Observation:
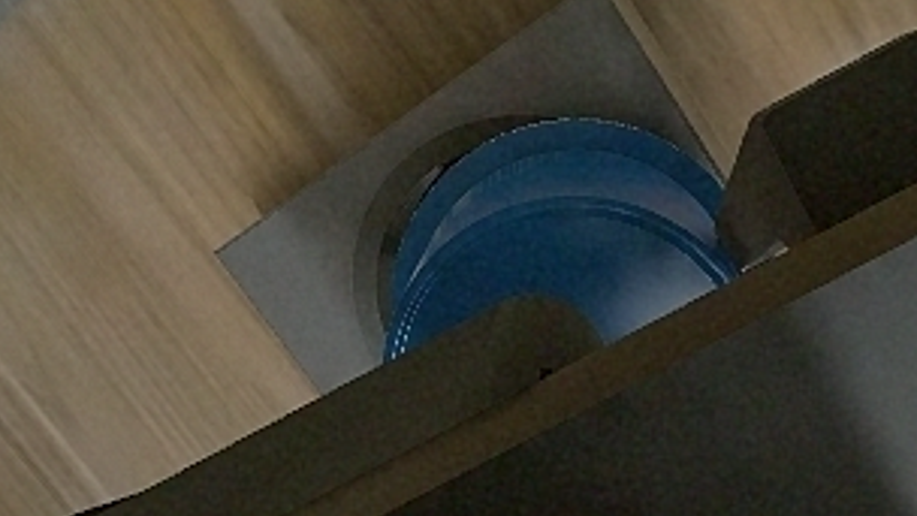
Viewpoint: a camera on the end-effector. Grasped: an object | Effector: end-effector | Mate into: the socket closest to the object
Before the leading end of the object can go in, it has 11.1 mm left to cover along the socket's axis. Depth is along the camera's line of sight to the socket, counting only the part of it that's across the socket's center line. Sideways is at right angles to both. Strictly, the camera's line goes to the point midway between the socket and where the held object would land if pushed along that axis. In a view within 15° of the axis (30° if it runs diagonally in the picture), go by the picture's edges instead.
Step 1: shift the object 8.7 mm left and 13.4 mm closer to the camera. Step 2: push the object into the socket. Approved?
Not yet. That move goes the wrong way. Tilt the object's back end 6° left and 11° farther from the camera, pivoting on its leading end. Shift the object 8.7 mm left and 13.4 mm farther from the camera. Then slide it straight in.
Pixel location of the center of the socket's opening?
(531, 306)
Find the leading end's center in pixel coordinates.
(578, 299)
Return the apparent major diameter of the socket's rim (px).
334 px
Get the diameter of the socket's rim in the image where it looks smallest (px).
298 px
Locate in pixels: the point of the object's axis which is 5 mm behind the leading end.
(578, 306)
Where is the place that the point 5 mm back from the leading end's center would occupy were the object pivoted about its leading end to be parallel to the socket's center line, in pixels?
(573, 308)
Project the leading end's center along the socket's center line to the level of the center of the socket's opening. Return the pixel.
(587, 280)
